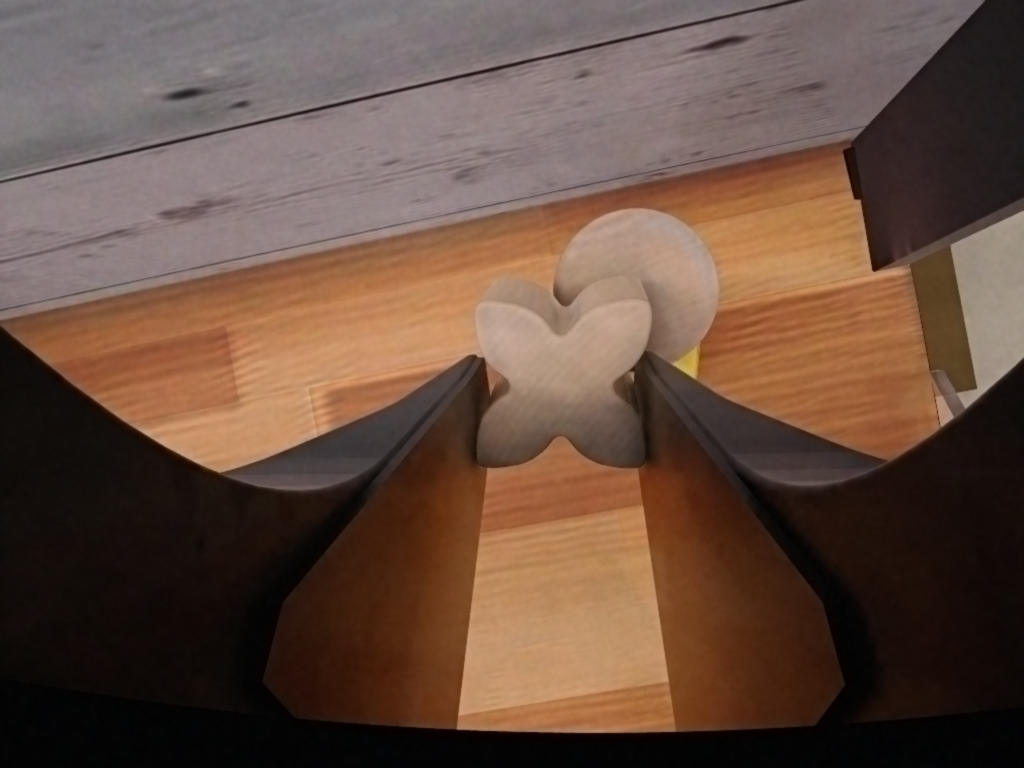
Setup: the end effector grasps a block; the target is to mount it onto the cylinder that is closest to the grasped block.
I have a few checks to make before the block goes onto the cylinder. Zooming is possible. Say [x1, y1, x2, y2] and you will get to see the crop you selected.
[340, 120, 870, 650]
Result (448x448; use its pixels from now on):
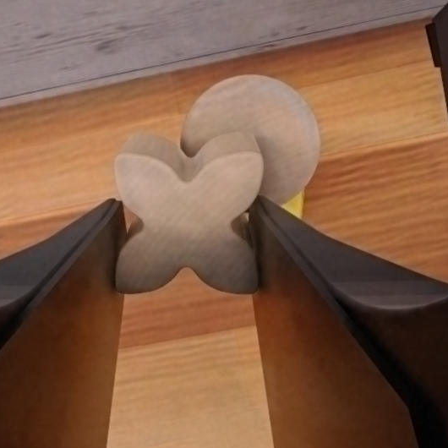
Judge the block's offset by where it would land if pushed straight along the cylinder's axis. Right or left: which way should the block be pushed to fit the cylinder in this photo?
It should be pushed to the right.
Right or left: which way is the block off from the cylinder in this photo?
It's off to the left.
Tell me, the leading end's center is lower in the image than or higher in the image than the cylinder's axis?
lower
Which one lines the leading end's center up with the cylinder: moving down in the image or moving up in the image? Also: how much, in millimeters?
10.4 mm up
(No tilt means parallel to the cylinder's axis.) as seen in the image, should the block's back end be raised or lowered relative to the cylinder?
it should be raised.
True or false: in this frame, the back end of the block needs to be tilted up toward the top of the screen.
True
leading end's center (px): (190, 193)
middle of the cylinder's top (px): (249, 143)
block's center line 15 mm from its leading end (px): (188, 211)
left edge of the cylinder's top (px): (179, 144)
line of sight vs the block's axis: 12°
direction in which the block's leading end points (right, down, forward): [0.09, -0.25, 0.96]
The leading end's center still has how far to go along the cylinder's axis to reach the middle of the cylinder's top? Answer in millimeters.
Unclear when looking along the axis: about 0 to 8 mm. A side view would settle it.
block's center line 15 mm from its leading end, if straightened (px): (186, 187)
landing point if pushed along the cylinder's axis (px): (191, 195)
